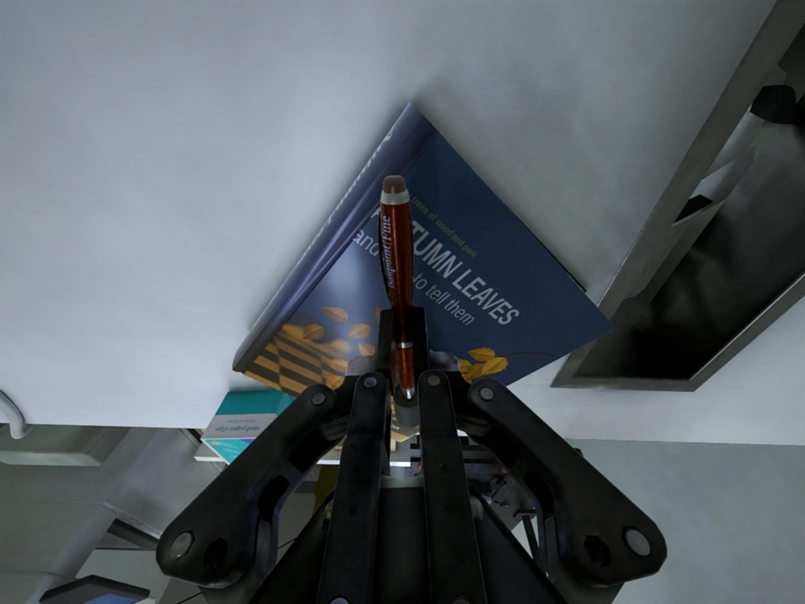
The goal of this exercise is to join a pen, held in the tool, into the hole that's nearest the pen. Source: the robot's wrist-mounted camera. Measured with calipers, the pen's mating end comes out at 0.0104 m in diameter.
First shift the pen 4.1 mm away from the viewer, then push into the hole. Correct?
Yes. It's already straight, so go ahead.

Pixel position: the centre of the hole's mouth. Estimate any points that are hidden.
(408, 393)

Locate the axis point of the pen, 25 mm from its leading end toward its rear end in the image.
(407, 372)

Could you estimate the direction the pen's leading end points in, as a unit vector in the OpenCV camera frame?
[0.06, 0.79, 0.61]

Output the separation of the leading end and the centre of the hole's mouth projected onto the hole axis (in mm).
2.9

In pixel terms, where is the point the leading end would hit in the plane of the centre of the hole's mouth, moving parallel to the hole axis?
(409, 398)
